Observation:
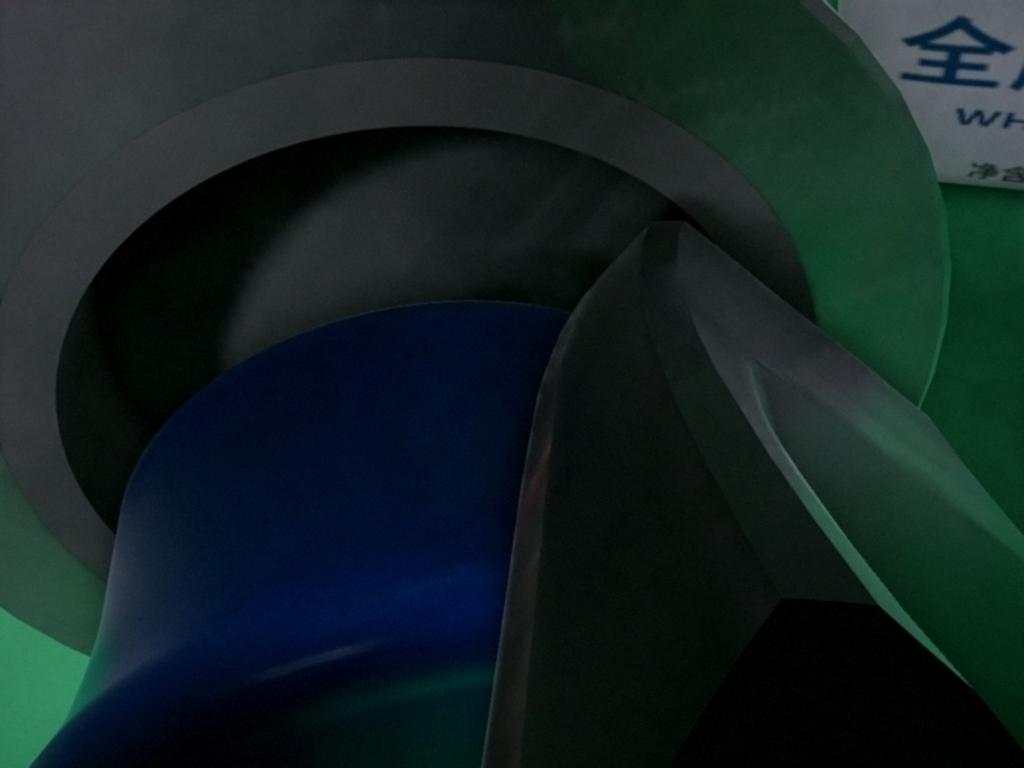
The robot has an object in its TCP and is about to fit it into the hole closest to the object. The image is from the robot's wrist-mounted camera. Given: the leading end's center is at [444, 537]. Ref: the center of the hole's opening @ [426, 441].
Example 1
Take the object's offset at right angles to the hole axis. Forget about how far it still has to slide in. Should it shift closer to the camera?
Yes

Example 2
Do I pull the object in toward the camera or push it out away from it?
Pull it in toward the camera, 8.4 mm.

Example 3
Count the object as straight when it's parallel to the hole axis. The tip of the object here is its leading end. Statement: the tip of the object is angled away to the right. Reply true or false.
false

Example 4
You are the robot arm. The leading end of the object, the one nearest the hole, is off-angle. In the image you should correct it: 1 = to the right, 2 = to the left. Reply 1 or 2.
1

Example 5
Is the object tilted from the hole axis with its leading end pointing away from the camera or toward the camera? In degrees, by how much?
1 deg toward

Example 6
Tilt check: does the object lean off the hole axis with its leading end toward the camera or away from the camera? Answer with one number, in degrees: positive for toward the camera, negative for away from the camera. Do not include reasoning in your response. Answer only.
1

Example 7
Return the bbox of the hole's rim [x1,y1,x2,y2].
[56, 126, 763, 638]

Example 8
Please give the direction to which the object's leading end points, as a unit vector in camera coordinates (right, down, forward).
[-0.16, -0.67, 0.72]

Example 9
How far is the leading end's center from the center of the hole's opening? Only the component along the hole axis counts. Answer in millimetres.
1.4 mm

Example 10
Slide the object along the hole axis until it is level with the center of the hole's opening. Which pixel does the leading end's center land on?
[442, 522]
